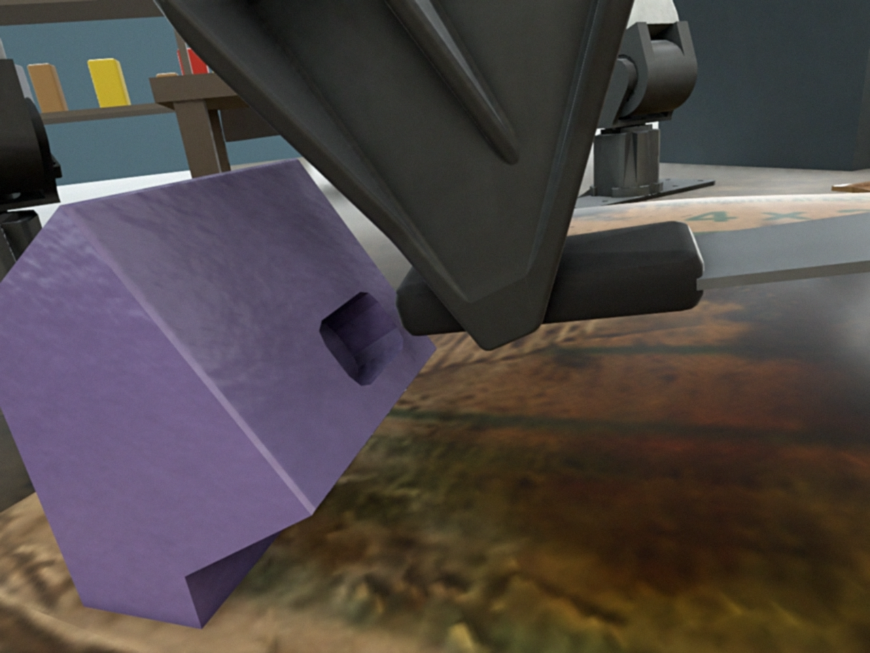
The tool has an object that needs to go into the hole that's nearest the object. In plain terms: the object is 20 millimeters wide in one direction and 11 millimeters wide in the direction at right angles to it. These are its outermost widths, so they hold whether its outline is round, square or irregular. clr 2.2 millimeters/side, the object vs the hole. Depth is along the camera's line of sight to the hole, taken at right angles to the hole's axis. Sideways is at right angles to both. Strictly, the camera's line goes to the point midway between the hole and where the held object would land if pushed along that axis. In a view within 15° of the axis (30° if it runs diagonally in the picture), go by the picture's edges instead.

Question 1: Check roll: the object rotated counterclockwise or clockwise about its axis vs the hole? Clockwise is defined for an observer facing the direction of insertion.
Counterclockwise
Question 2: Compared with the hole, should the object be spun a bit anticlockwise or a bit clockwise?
clockwise
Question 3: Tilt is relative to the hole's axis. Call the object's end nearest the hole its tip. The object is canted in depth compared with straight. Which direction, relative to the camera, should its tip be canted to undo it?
Away from the camera
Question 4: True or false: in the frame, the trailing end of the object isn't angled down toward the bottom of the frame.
False
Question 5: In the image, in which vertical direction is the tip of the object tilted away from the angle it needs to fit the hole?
Up
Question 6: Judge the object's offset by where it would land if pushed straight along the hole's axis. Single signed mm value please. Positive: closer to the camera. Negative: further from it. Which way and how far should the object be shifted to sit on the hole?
8.8
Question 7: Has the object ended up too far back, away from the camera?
Yes
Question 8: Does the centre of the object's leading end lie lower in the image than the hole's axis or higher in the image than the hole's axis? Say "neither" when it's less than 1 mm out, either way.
Higher
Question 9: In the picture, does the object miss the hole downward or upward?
It misses upward in the picture.
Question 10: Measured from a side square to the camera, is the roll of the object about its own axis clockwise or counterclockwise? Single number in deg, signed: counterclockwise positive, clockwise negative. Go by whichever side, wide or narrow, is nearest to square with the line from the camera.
26
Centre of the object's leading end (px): (407, 296)
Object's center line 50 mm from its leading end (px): (662, 265)
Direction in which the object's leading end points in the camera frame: [-0.94, 0.09, 0.34]
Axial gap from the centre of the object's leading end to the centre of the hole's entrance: 8.4 mm
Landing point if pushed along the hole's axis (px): (379, 315)
